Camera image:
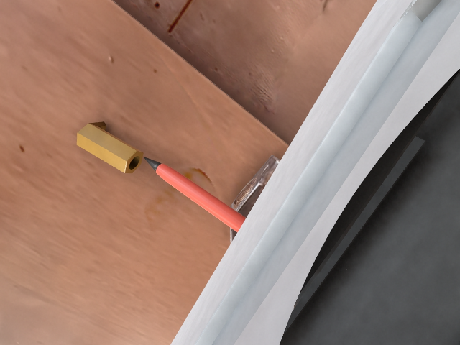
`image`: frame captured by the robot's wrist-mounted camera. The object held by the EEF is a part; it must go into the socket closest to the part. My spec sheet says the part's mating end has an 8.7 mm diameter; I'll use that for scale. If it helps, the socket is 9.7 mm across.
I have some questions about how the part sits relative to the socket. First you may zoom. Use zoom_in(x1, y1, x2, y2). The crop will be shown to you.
zoom_in(100, 100, 200, 200)
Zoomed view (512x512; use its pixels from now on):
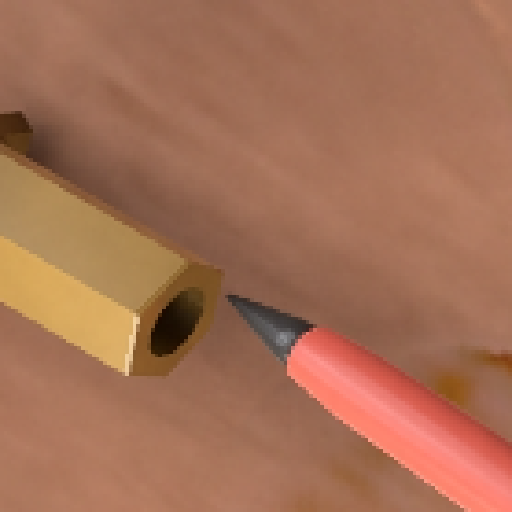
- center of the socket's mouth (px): [177, 322]
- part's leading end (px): [227, 295]
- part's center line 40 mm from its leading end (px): [476, 467]
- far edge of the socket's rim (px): [193, 330]
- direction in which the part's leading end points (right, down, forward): [-0.82, -0.51, 0.27]
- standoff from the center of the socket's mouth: 3 mm
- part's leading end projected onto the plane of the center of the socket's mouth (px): [208, 284]
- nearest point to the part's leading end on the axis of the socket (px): [197, 333]
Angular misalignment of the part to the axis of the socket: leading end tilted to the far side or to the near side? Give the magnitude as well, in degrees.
far side, 9.8°
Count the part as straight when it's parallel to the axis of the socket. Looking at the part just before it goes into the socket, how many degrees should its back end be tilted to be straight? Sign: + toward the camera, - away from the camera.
-9.8°
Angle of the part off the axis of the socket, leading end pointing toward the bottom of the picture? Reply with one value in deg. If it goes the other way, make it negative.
-4.3
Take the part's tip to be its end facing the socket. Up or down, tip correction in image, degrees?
Down 4.3°
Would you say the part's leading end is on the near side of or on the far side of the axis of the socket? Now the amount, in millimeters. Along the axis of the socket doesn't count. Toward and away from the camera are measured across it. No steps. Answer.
far side, 1 mm
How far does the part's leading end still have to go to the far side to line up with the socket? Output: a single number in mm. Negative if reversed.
-1
